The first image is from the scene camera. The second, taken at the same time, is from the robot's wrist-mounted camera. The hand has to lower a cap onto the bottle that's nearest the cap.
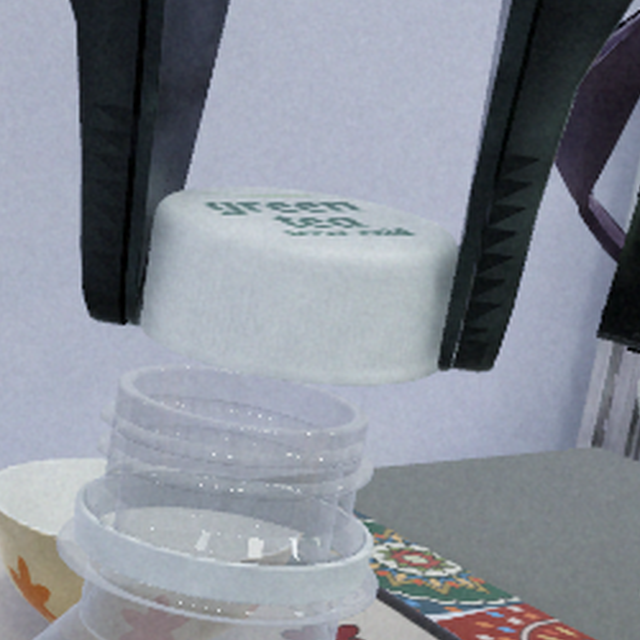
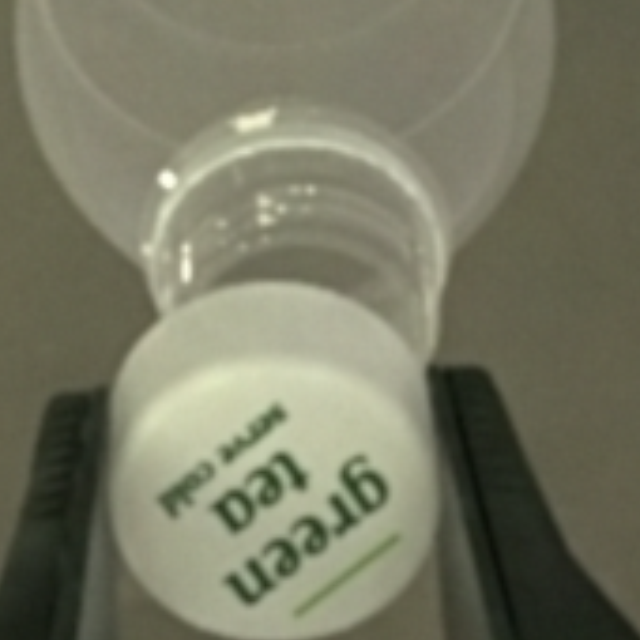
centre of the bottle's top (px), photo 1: [244, 396]
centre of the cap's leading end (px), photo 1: [290, 339]
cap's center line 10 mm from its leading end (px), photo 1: [304, 241]
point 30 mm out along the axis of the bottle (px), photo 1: [294, 86]
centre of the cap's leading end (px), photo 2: [270, 424]
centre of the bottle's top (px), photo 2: [301, 343]
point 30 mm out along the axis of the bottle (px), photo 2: [314, 570]
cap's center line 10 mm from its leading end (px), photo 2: [274, 491]
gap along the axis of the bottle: 0.53 cm
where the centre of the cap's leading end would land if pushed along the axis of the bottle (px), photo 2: [269, 388]
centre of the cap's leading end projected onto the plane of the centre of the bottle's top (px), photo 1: [282, 391]

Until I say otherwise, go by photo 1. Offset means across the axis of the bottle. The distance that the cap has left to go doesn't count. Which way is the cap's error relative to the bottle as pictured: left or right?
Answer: Right

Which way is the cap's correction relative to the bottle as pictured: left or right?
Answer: Left

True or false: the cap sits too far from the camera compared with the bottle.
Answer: True

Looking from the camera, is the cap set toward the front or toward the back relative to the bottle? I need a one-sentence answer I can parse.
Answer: It is set toward the back.

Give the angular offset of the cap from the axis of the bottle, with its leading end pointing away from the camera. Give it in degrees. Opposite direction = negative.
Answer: 4

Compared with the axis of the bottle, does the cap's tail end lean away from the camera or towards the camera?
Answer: towards

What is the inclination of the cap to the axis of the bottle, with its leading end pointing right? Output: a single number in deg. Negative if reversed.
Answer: 1

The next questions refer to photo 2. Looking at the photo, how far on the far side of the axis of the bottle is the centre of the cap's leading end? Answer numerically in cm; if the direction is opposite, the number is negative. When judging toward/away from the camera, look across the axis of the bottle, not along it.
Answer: 0.50

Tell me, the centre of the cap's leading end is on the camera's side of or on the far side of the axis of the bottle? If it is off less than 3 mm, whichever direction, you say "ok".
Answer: far side
